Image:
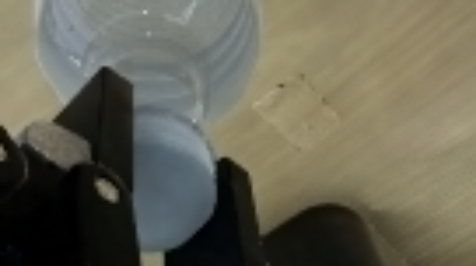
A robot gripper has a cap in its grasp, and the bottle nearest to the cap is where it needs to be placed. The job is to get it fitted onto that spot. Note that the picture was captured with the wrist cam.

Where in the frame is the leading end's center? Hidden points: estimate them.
x=145, y=168

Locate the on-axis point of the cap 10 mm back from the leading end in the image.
x=147, y=195

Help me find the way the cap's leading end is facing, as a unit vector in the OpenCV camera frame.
[-0.13, -0.57, 0.81]

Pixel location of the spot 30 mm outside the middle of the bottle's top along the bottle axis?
x=145, y=178

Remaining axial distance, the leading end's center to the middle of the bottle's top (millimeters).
26 mm

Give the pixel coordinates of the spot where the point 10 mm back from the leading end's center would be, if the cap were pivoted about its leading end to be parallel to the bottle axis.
x=145, y=197

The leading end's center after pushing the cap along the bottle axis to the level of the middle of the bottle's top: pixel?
x=147, y=105

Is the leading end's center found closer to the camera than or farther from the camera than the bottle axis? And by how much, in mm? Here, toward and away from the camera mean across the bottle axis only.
0 mm

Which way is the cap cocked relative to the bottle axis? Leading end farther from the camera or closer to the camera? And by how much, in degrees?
2° farther
